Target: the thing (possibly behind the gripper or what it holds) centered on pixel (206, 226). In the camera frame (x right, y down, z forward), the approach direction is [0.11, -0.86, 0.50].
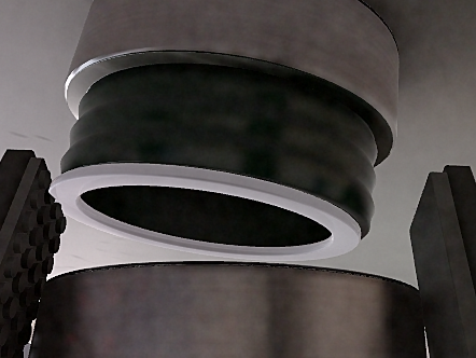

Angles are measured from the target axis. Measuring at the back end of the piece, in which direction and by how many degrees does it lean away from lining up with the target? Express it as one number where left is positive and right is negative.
-6°
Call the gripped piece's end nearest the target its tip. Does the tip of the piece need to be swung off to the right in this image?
Yes.
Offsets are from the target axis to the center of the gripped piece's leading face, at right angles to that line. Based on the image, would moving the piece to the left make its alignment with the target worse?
No
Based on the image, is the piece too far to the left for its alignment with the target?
No
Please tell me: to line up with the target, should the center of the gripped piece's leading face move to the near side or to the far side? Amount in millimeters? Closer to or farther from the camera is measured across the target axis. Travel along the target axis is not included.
near side, 3.2 mm
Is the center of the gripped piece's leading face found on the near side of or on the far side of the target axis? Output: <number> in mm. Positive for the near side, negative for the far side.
-3.2
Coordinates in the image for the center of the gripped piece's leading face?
(236, 295)
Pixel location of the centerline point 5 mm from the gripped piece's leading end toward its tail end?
(235, 324)
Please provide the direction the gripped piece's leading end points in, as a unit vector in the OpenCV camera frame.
[0.01, -0.86, 0.50]
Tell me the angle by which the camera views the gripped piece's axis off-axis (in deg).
82°
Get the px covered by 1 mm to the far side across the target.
1.2
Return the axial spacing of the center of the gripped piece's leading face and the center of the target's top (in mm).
10.9 mm
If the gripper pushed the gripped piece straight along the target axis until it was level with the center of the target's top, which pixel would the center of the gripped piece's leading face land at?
(245, 236)
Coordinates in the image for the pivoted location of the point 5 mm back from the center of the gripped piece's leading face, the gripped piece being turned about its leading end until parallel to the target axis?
(232, 324)
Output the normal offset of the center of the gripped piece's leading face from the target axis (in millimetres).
8.4 mm
